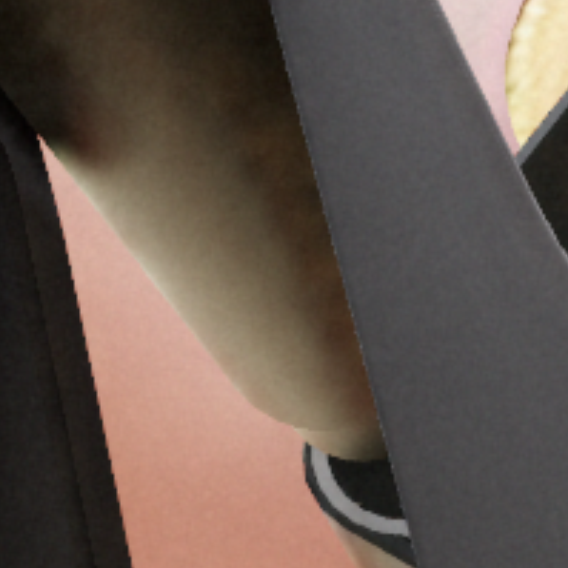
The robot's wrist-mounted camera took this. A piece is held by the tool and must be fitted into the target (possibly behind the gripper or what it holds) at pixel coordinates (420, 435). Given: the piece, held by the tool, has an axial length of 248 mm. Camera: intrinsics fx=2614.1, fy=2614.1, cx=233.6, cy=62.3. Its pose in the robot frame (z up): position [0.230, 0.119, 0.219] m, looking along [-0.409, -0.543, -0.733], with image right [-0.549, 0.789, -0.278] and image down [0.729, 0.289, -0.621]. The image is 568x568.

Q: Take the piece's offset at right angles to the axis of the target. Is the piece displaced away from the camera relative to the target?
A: Yes
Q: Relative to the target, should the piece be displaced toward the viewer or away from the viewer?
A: Toward the viewer
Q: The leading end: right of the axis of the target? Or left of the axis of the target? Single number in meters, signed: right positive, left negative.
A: -0.0019
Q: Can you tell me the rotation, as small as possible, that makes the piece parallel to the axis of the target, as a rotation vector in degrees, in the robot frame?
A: [14, -13, 0]
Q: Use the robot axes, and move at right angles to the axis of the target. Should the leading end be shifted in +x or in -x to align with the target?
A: +x
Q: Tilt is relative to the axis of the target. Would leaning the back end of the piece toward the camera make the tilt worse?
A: Yes
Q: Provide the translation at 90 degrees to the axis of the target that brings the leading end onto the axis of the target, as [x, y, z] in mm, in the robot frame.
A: [0.8, 4.3, 0.0]
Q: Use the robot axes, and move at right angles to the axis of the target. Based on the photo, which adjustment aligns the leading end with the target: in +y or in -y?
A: +y
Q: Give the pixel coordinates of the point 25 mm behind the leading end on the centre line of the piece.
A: (312, 282)
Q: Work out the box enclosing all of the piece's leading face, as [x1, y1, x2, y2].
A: [277, 288, 453, 462]
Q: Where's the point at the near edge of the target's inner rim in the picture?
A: (453, 508)
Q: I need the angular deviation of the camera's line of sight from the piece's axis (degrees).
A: 16°
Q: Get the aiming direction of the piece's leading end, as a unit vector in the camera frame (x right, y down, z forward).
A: [0.19, 0.36, 0.92]
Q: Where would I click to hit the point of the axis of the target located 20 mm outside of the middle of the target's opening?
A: (356, 288)
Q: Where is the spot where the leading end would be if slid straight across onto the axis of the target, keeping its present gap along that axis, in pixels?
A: (406, 403)
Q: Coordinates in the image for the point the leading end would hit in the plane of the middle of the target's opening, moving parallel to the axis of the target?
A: (379, 406)
